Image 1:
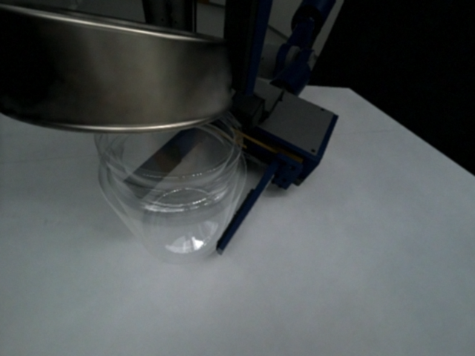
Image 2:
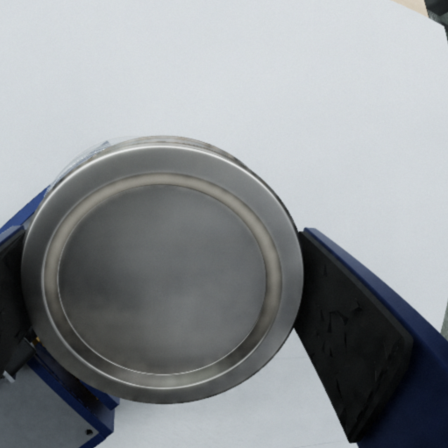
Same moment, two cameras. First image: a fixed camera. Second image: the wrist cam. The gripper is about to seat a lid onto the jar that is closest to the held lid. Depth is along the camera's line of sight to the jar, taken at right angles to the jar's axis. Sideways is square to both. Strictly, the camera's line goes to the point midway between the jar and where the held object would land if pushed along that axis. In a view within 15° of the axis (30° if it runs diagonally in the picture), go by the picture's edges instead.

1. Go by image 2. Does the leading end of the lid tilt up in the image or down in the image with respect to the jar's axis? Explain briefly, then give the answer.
Leading end at (162, 266)
20 mm back along its center line: (161, 298)
If it were straight, that would be at (162, 282)
The difference has a component of 16.1 px down in the image
At about 4.18 px/mm, that's 16.1 / 4.18 = 3.9 mm
Its tail end leans asin(3.9 / 20) = 11° that way, so its leading end points up in the image
Final answer: Up

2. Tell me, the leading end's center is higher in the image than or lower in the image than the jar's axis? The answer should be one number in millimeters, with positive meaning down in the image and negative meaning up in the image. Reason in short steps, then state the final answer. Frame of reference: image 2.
Leading end at (162, 266), jar at (124, 235)
Gap along the axis ≈ 10.2 mm
Pushed straight on, it lands at (163, 260)
Its miss has a component of 24.7 px down in the image
Scale that way ≈ 3.11 px/mm
Offset = 24.7 / 3.11 = 7.9 mm
Final answer: 7.9
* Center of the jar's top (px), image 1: (177, 124)
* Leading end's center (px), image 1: (139, 91)
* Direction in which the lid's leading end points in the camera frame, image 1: [-0.14, 0.75, 0.64]
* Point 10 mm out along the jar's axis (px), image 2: (119, 239)
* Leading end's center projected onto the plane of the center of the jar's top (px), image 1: (145, 115)

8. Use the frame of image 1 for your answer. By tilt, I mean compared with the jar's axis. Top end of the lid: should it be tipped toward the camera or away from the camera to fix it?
toward

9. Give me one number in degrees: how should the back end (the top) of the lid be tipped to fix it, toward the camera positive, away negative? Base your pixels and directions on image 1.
+11°

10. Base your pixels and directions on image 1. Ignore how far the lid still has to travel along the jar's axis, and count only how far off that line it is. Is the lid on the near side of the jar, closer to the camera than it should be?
No
